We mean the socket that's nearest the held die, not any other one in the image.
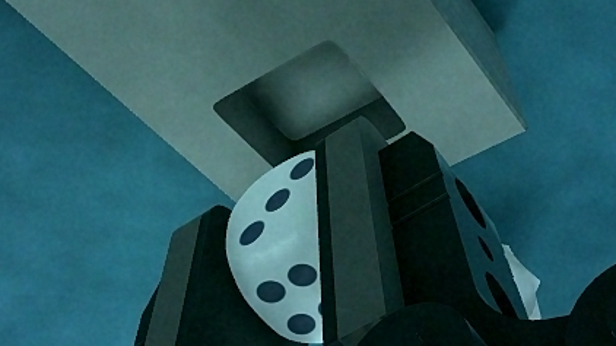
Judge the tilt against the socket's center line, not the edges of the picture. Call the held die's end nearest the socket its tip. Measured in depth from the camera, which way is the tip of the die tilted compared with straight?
Away from the camera
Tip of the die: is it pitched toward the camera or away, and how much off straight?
Away, 12°
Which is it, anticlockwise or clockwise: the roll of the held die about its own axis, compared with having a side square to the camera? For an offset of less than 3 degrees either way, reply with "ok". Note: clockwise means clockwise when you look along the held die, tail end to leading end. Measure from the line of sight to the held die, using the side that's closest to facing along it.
anticlockwise
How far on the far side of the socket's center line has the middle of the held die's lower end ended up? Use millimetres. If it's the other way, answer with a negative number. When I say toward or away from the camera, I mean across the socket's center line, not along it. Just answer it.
-0.3
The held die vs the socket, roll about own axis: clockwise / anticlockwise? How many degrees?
1 degree clockwise
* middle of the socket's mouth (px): [311, 117]
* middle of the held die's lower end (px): [313, 203]
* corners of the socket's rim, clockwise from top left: [208, 106], [331, 35], [410, 128], [293, 187]
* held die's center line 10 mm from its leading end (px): [316, 249]
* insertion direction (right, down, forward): [-0.01, -0.62, 0.78]
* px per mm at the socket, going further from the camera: 4.6
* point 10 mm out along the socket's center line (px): [313, 162]
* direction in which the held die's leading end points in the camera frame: [-0.01, -0.44, 0.90]
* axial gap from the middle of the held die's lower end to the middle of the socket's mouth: 18.4 mm
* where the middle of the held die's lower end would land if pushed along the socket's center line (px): [309, 116]
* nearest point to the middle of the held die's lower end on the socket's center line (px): [315, 204]
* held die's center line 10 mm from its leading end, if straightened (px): [316, 260]
